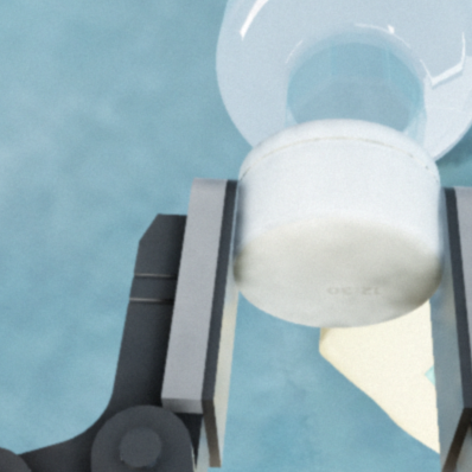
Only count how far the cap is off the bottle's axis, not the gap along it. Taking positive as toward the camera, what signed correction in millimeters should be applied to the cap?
-3 mm
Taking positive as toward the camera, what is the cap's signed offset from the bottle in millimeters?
+3 mm
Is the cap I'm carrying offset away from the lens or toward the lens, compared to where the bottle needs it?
It's offset toward the lens.
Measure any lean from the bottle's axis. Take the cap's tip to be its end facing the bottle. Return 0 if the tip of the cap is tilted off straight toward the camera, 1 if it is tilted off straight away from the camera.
0
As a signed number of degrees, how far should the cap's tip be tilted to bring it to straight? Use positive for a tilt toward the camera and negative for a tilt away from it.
-21°
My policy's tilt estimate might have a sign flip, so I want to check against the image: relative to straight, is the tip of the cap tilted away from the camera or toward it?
The tip is tilted toward the camera.
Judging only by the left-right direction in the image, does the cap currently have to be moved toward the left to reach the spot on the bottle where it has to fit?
No
